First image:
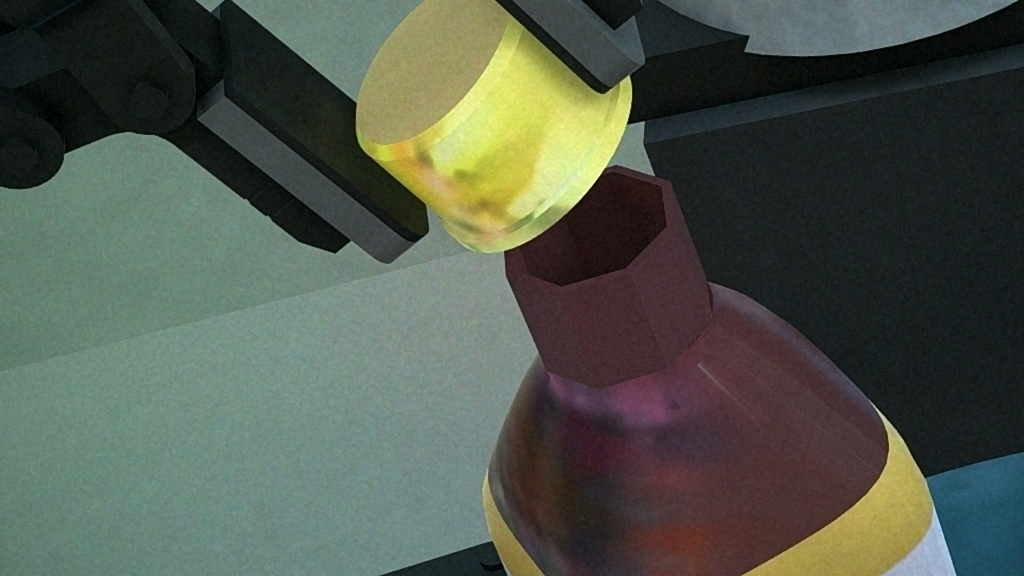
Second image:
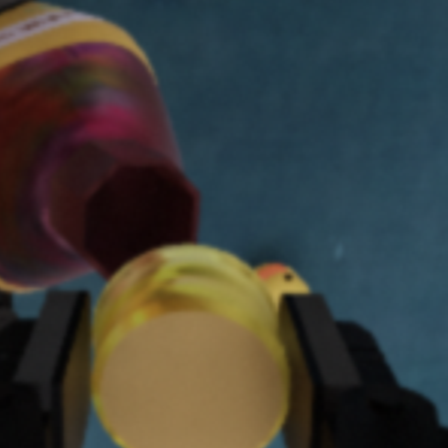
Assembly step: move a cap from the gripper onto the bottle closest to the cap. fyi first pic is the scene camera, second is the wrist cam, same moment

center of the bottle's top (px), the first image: [587, 227]
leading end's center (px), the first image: [541, 153]
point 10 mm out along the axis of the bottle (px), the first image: [567, 175]
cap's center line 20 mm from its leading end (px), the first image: [444, 70]
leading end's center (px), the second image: [186, 329]
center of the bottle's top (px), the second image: [140, 221]
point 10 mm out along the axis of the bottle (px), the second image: [159, 236]
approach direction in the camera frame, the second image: [-0.40, -0.24, 0.89]
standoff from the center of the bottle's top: 24.5 mm
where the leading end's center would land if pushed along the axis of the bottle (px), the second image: [136, 283]
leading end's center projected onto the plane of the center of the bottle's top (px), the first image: [593, 283]

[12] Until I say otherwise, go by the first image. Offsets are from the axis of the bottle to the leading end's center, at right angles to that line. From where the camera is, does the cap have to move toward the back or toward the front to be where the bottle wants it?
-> back

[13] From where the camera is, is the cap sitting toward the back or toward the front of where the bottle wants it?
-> front

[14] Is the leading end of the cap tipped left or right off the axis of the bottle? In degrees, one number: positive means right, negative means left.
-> 23.4

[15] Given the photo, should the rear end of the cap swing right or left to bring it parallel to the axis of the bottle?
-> right

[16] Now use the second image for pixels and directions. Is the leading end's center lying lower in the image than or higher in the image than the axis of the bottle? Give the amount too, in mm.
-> lower, 12.9 mm

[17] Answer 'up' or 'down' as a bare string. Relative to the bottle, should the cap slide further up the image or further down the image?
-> up
